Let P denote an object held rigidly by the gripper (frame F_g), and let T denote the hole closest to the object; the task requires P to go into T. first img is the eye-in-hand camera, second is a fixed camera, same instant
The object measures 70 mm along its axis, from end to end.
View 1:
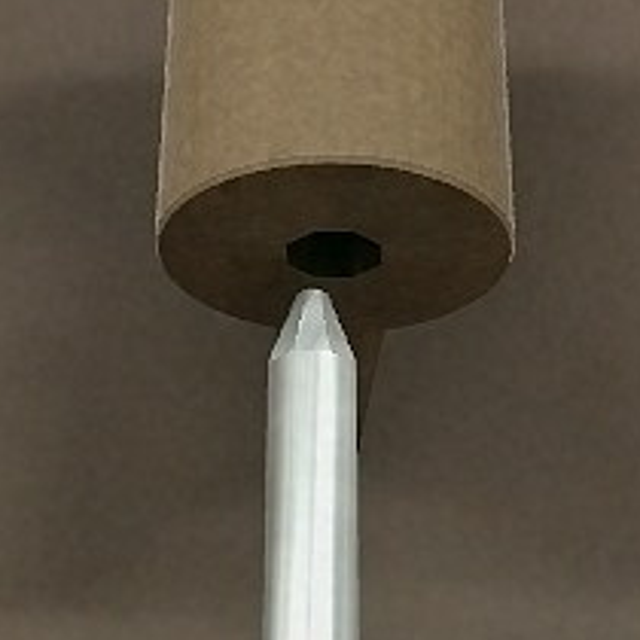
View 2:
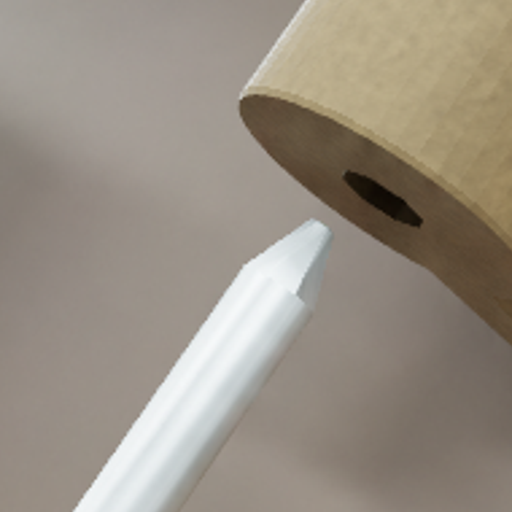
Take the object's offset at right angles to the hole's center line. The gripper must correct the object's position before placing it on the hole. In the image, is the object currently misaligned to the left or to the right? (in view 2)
To the left
